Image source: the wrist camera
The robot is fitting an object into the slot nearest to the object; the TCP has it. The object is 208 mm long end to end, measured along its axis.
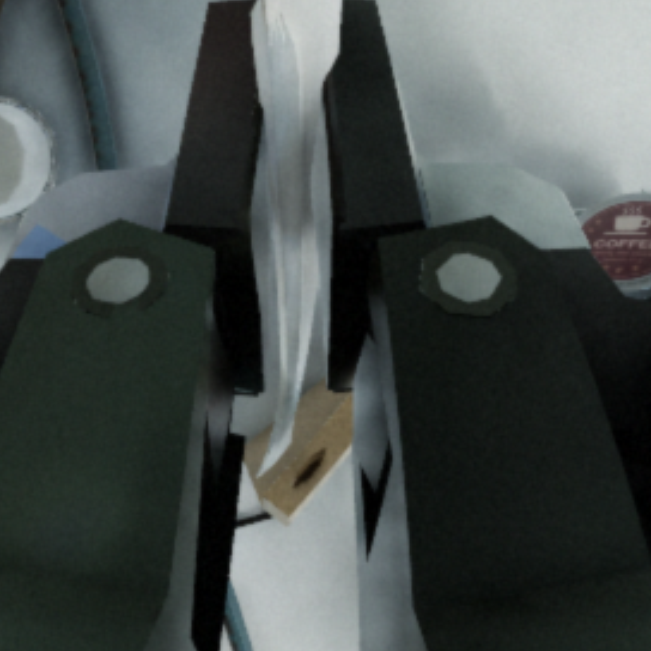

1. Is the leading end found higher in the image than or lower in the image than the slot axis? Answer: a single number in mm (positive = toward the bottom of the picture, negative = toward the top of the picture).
-2.4

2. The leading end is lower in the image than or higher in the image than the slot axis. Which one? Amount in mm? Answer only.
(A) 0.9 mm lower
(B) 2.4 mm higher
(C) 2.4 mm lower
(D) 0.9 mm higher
B

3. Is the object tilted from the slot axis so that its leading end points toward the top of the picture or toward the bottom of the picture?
Up

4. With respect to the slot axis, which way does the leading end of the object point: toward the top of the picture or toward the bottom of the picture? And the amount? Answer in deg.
Up, 4°

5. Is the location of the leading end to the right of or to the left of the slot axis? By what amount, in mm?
Left, 11.5 mm

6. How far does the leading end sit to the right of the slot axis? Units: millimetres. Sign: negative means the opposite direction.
-11.5

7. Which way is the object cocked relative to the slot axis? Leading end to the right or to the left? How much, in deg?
Right, 1°

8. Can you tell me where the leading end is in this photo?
(274, 461)

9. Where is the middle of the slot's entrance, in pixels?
(309, 468)

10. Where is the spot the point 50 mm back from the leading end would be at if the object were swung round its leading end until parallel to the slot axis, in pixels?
(276, 419)

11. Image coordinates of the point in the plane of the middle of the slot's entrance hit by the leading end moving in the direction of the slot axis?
(273, 462)

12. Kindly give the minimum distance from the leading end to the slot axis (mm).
11.8 mm
